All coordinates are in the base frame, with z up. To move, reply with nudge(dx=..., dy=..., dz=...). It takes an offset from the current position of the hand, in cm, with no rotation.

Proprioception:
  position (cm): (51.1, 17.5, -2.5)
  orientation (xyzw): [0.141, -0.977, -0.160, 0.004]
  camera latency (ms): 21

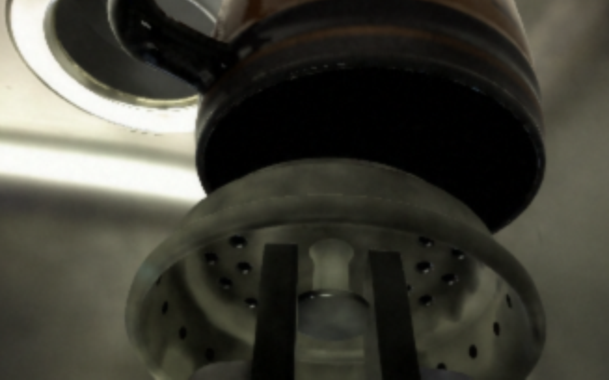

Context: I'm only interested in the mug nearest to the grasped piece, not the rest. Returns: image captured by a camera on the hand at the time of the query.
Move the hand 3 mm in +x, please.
nudge(dx=0.3, dy=0.0, dz=0.0)

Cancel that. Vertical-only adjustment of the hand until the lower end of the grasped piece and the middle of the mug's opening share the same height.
nudge(dx=0.0, dy=0.0, dz=-1.6)
